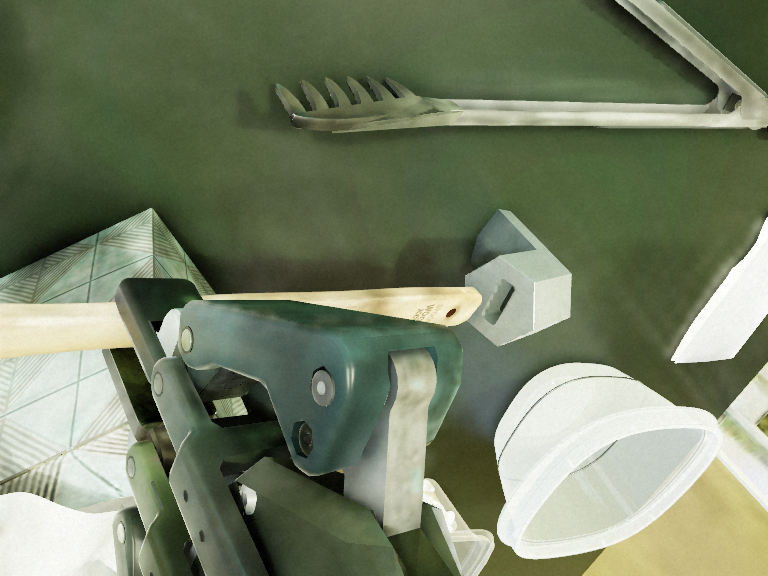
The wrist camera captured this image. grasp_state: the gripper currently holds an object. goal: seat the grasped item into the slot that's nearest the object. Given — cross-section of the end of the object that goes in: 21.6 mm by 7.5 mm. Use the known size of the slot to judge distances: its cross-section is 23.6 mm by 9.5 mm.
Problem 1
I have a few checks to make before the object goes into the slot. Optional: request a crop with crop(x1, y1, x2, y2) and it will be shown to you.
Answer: crop(340, 200, 550, 410)
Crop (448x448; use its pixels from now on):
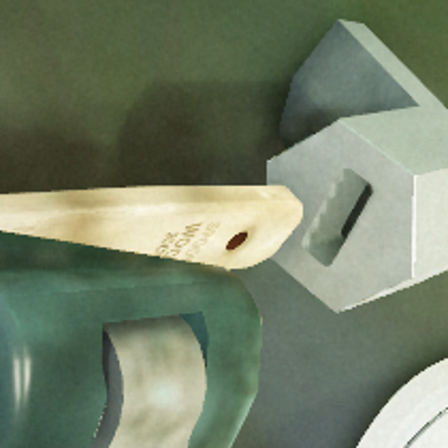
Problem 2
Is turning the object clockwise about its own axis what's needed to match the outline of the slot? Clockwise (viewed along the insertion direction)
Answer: no
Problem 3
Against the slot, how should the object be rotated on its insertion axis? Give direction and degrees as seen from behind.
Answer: Anticlockwise 8°
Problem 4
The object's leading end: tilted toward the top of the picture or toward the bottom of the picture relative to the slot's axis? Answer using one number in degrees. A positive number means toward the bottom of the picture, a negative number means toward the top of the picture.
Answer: 6
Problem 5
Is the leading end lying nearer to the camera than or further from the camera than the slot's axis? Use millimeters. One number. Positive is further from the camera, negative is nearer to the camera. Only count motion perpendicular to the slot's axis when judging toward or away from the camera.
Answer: 13.4
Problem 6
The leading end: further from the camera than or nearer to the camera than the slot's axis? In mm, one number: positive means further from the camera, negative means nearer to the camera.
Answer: 13.4
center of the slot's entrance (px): (336,217)
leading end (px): (282,225)
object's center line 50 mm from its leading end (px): (142,234)
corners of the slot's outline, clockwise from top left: (343,163), (375,187), (328,269), (299,245)
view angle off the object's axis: 35°
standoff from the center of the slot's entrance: 2.3 mm
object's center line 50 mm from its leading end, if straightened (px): (144,260)
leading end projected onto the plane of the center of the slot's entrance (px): (287,223)
